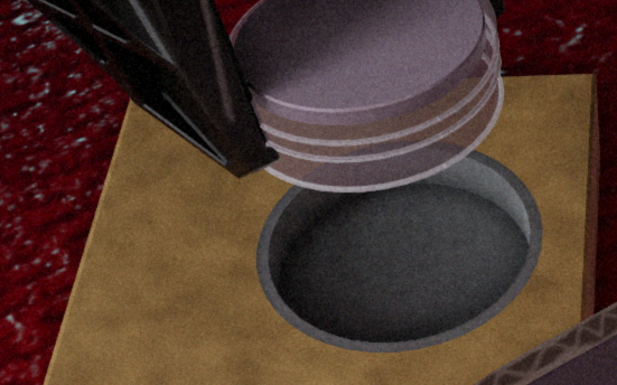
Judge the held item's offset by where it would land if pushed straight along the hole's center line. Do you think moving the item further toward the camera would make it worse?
Yes
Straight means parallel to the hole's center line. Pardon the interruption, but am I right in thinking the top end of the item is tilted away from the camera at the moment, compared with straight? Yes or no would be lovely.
Yes
